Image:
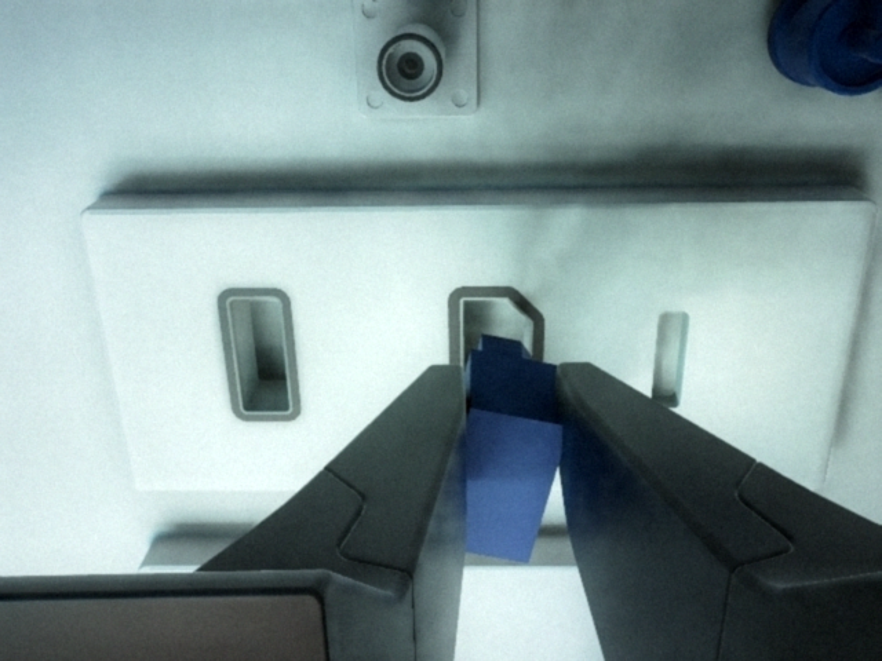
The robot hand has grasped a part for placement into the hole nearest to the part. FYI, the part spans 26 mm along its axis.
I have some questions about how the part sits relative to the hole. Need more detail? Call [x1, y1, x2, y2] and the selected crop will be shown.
[350, 270, 620, 540]
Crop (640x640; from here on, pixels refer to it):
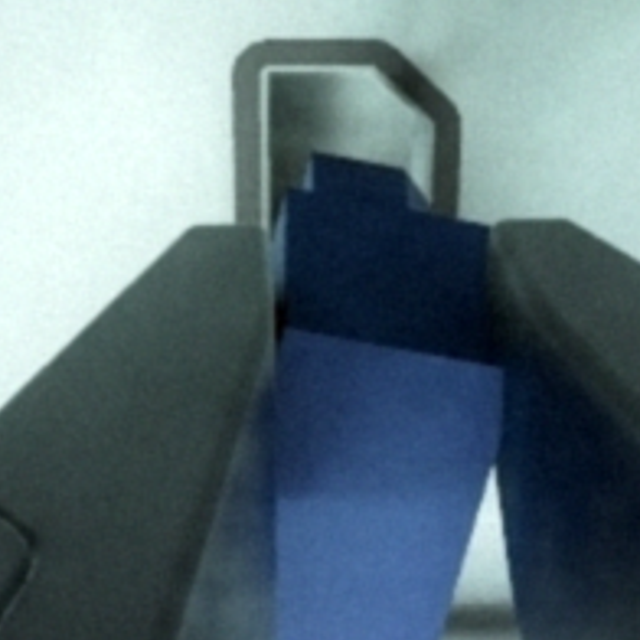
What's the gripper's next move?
Shift the part 2.6 mm nearer to the camera. Then push it straight in.
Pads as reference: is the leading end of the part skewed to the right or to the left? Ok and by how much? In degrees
right, 3 degrees
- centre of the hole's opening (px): (345, 203)
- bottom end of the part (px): (345, 277)
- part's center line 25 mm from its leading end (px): (356, 506)
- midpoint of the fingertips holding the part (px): (351, 316)
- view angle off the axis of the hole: 26 degrees
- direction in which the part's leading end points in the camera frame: [0.04, -0.42, 0.91]
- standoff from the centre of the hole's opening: 5.5 mm
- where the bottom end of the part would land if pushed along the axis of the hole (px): (342, 238)
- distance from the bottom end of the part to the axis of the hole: 2.6 mm
